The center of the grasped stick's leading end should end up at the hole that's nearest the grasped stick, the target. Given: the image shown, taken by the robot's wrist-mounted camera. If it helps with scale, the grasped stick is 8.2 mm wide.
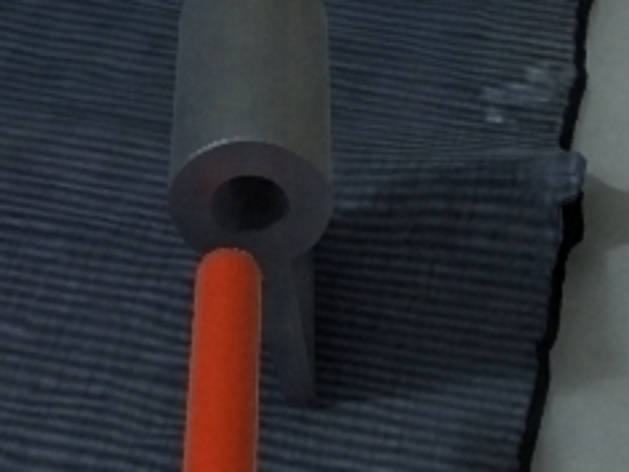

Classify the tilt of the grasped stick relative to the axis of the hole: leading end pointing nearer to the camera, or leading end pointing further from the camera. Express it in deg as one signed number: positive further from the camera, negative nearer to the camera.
+3
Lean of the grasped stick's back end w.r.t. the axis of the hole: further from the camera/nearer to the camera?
Nearer
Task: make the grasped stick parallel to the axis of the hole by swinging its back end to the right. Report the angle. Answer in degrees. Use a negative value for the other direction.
+1
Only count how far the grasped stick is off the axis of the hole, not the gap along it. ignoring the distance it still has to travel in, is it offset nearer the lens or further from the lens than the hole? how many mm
further from the lens, 1.0 mm
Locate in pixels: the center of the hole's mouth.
(249, 206)
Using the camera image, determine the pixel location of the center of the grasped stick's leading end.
(229, 273)
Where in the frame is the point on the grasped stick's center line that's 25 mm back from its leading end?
(222, 411)
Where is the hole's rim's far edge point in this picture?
(248, 237)
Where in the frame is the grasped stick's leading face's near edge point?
(229, 247)
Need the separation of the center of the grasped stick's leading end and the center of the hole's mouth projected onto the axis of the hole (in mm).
11.6 mm
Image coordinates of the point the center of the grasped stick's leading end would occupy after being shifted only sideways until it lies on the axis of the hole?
(248, 267)
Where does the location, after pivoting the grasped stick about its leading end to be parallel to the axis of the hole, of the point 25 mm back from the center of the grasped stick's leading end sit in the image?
(224, 420)
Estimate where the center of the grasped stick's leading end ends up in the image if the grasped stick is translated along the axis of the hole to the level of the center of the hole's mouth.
(231, 212)
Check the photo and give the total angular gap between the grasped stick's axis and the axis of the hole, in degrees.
3°
